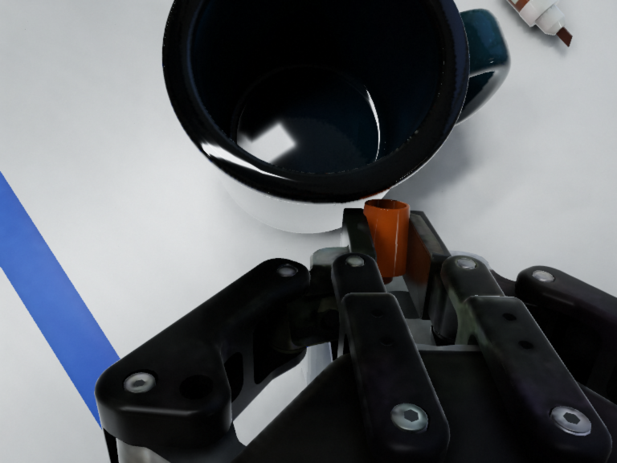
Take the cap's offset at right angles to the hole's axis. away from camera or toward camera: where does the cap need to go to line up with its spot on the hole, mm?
toward camera, 2 mm
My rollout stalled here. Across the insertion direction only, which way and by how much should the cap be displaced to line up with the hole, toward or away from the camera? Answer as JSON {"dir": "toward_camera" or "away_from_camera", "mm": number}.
{"dir": "toward_camera", "mm": 2}
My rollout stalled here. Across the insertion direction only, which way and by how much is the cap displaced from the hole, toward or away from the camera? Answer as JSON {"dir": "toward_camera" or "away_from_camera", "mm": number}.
{"dir": "away_from_camera", "mm": 2}
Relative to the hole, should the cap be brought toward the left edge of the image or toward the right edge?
It should be brought toward the right edge.
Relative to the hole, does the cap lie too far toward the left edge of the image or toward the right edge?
It lies too far toward the left edge.
